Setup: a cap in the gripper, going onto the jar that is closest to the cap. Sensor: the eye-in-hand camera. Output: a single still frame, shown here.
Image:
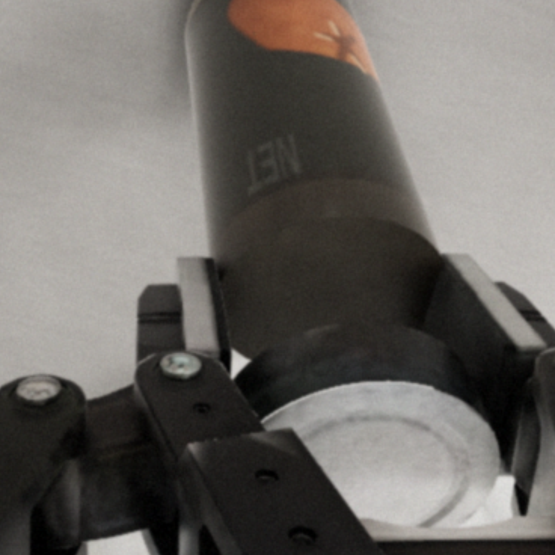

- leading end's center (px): [343, 417]
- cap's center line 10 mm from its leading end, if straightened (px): [355, 473]
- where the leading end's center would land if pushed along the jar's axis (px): [321, 311]
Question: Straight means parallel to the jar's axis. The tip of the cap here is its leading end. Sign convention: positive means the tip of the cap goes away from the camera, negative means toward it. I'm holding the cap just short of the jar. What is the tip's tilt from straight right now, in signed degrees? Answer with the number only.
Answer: 7
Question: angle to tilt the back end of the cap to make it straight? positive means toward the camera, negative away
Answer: -7°
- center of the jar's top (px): [329, 302]
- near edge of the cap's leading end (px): [322, 326]
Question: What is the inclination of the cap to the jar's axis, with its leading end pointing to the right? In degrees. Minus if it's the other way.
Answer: -2
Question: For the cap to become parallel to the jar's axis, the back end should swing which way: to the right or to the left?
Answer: left
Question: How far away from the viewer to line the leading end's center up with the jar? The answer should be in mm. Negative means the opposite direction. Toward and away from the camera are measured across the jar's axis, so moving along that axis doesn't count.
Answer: -2
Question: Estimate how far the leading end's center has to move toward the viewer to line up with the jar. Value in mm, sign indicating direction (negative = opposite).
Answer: 2
